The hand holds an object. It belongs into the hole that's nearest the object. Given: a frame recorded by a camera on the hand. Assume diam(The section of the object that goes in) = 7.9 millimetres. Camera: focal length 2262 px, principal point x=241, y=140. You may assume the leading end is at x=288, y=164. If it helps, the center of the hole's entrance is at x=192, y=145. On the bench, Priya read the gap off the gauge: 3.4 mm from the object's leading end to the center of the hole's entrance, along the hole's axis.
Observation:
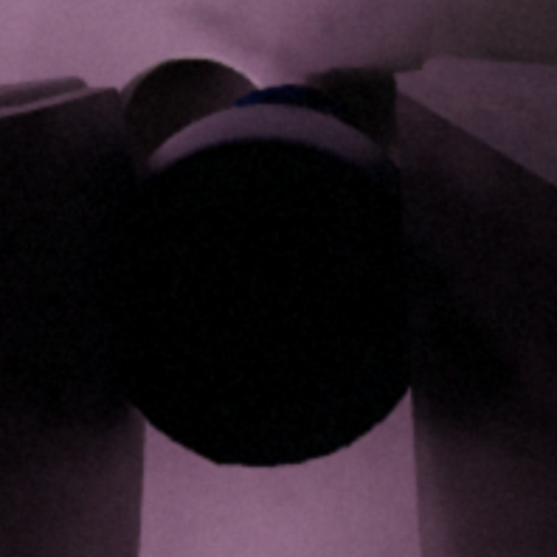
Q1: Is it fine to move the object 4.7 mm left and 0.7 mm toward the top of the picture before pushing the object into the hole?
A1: Not yet. Swing the object's back end 2° right and 7° toward the top of the picture, pivoting on its leading end. Then make that move, and push it straight in.
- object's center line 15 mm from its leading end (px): x=275, y=230
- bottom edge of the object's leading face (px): x=288, y=245
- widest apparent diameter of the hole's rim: 176 px
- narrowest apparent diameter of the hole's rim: 172 px
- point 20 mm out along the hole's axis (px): x=174, y=175
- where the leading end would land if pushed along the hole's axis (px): x=287, y=159
